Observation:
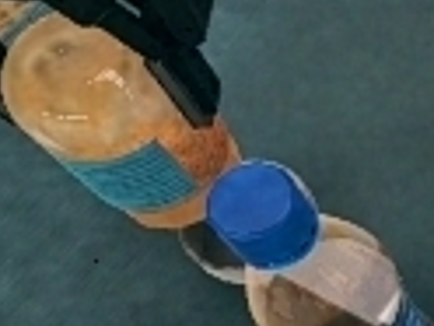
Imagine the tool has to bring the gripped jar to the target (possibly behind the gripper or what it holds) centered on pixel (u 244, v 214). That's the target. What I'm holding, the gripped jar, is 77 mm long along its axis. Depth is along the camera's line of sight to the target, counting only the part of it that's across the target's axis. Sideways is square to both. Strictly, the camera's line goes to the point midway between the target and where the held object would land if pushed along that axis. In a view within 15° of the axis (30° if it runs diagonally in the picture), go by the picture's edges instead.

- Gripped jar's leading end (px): [180, 175]
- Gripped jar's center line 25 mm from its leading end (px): [148, 141]
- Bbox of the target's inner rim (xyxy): [183, 163, 304, 267]
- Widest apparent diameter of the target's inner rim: 124 px
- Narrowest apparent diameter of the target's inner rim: 99 px
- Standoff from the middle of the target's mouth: 24 mm
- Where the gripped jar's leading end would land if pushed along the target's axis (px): [206, 203]
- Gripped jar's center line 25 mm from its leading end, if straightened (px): [148, 141]
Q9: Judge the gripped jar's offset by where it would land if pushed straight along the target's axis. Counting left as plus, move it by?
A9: -11 mm
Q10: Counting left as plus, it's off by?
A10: 11 mm
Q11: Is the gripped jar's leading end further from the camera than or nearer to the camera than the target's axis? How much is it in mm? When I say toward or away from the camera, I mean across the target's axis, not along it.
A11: 20 mm further
